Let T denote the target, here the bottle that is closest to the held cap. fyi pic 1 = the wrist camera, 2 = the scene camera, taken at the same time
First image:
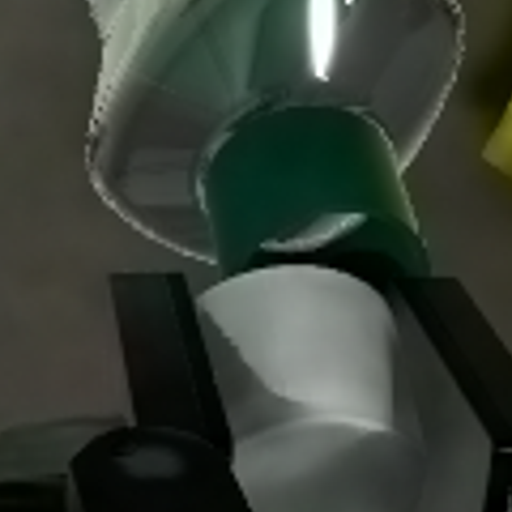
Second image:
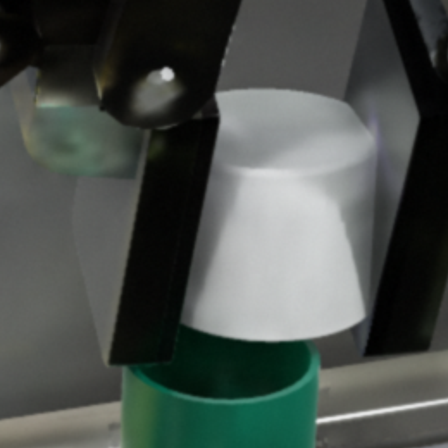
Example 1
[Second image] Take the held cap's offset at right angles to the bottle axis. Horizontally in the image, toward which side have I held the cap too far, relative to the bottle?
The right.

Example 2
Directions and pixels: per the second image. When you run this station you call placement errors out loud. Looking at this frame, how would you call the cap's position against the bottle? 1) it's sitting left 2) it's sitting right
2

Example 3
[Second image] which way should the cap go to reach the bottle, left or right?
left

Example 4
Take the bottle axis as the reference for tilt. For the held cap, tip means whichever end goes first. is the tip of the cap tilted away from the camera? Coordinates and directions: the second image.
no

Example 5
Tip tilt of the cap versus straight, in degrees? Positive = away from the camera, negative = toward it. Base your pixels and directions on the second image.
-4°

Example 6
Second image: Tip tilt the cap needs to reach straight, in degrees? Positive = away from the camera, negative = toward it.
+4°

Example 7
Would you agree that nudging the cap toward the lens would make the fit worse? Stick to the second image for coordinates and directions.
No

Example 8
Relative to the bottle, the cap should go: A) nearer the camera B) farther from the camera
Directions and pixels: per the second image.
A
